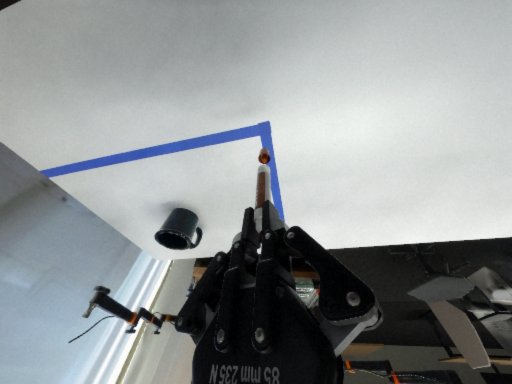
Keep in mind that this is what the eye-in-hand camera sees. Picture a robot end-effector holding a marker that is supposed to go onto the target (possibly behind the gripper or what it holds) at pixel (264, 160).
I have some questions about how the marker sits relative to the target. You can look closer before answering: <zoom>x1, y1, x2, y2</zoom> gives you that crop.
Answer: <zoom>200, 130, 300, 230</zoom>
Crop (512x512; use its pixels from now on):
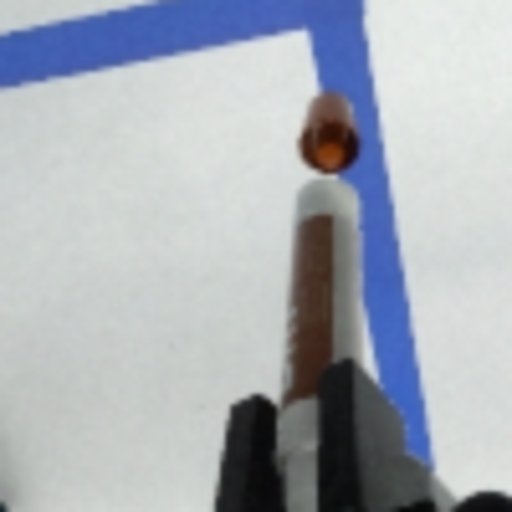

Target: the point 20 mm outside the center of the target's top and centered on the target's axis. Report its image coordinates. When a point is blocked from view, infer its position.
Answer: [328, 192]

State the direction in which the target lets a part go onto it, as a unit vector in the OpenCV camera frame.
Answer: [0.05, -0.66, 0.75]

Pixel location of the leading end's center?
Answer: [327, 204]

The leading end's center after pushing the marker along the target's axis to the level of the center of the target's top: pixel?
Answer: [328, 150]

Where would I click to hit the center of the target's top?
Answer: [329, 156]

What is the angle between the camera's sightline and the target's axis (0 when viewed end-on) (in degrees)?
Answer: 30°

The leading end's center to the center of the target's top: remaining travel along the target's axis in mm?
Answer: Hard to tell from this far: about 20 to 47 mm. A closer look would settle it.

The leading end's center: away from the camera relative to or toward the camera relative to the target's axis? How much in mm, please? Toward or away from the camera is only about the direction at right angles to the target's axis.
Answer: toward, 1.9 mm

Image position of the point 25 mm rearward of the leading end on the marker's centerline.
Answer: [325, 258]

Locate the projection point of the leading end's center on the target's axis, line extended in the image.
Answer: [328, 210]

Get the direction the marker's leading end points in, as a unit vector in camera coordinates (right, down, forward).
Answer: [0.05, -0.65, 0.76]

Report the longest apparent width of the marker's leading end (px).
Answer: 65 px

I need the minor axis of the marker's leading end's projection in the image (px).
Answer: 54 px
